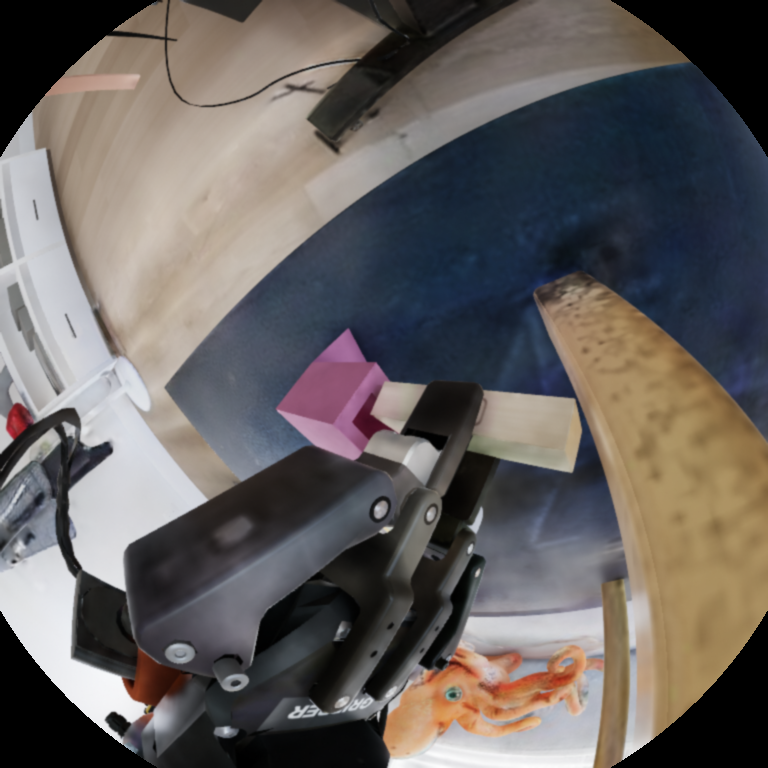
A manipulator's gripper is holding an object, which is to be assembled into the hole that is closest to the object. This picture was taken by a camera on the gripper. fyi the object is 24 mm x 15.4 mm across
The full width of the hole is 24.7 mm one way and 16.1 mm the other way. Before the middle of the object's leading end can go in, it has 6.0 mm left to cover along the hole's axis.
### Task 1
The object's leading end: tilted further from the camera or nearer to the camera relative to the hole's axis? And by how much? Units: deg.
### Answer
Further, 1 degree
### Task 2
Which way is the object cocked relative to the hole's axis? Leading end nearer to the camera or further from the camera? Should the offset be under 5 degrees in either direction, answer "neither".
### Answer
neither
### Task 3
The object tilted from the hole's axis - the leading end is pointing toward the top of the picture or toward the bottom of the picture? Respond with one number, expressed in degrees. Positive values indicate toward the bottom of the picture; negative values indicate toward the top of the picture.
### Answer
-1
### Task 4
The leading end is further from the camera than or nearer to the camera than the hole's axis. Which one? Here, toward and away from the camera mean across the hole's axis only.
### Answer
Further
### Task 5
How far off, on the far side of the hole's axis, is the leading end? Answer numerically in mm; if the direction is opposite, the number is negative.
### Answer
2.7
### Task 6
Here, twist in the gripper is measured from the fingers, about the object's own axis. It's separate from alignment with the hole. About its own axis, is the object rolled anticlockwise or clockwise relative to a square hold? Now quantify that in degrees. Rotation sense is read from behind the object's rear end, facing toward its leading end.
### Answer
Anticlockwise, 12 degrees
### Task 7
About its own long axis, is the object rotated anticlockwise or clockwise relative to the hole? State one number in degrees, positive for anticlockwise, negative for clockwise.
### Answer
12
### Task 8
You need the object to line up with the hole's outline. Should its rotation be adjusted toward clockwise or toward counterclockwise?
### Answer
It should be adjusted toward clockwise.
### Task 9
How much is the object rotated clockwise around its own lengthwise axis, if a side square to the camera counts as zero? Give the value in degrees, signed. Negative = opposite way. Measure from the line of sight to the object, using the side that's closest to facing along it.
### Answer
19
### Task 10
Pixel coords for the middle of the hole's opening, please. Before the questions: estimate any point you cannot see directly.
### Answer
(377,424)
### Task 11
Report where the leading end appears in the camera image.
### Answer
(394,409)
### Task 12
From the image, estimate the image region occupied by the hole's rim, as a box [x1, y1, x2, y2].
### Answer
[351, 392, 399, 454]
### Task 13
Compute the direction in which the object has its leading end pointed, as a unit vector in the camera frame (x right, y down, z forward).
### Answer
[-0.69, -0.07, 0.72]
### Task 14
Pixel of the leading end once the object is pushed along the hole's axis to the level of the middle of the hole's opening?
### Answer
(384,408)
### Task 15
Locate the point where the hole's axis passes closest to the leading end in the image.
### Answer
(387,426)
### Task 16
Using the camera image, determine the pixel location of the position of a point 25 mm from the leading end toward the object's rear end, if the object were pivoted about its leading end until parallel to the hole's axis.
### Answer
(442,416)
